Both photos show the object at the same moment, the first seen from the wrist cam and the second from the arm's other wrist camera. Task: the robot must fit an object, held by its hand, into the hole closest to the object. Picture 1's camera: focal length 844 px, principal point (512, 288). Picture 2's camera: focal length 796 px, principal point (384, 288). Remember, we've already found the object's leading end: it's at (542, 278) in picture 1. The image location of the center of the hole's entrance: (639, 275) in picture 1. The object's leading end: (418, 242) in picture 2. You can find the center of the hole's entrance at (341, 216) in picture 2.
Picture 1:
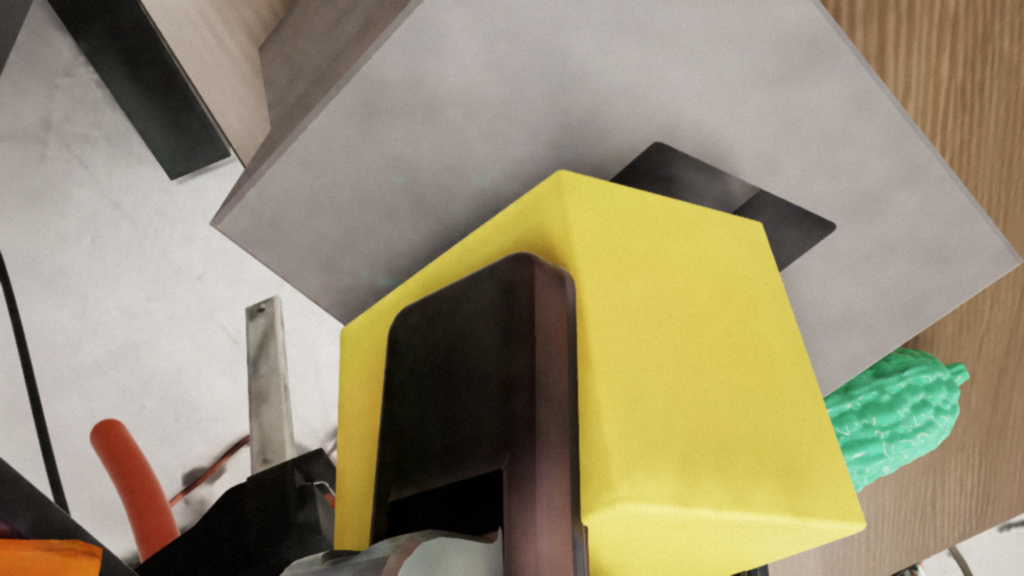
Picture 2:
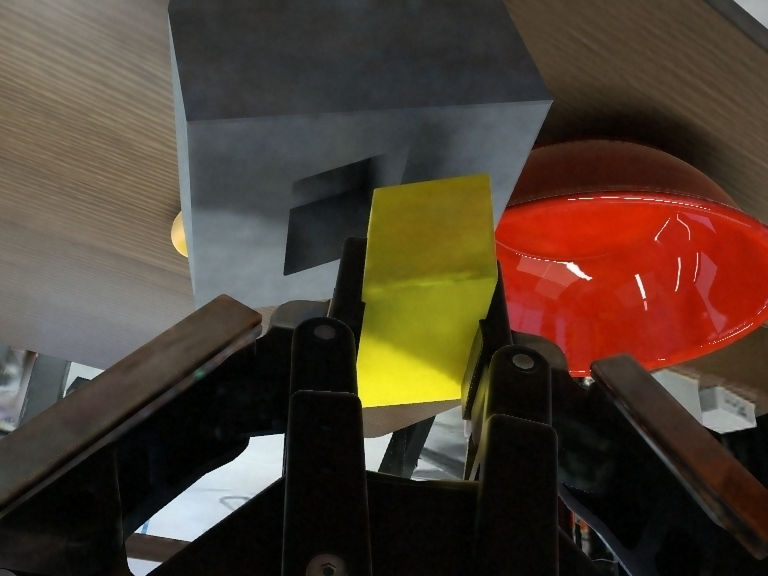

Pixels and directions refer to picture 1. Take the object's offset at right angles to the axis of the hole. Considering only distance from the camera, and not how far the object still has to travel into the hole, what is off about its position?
It is too close to the camera
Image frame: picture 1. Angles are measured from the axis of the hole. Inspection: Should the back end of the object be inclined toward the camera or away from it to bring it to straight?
The back end should be inclined 24° toward the camera.
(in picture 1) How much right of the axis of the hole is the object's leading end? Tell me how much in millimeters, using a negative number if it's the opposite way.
-12.8
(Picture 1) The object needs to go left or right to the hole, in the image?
Right
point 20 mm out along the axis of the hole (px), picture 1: (662, 355)
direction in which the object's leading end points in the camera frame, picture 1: [-0.11, -0.81, 0.58]
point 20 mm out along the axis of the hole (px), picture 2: (359, 277)
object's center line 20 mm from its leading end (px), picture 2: (415, 295)
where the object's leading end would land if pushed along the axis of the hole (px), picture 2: (403, 199)
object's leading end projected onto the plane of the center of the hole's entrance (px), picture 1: (537, 225)
